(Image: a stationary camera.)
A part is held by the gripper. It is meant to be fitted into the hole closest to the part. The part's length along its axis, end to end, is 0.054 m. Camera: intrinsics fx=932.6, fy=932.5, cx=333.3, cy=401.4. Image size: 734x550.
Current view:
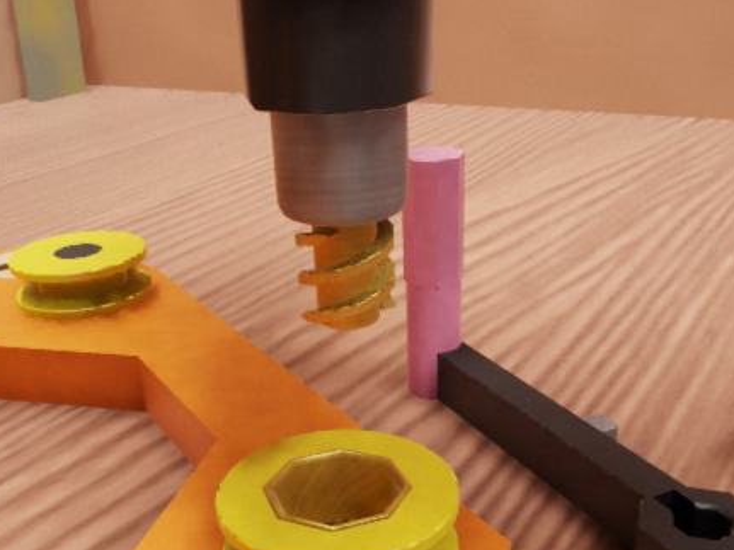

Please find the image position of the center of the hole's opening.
(336, 485)
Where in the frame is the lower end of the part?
(349, 318)
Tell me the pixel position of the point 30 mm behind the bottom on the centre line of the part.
(336, 75)
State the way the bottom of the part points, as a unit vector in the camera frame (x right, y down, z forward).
[0.05, 0.88, 0.47]
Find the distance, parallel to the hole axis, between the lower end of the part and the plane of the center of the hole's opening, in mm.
24.4 mm
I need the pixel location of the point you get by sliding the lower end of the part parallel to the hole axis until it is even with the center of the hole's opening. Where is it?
(356, 478)
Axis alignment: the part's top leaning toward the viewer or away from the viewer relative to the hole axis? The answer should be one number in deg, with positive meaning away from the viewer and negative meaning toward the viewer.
-1
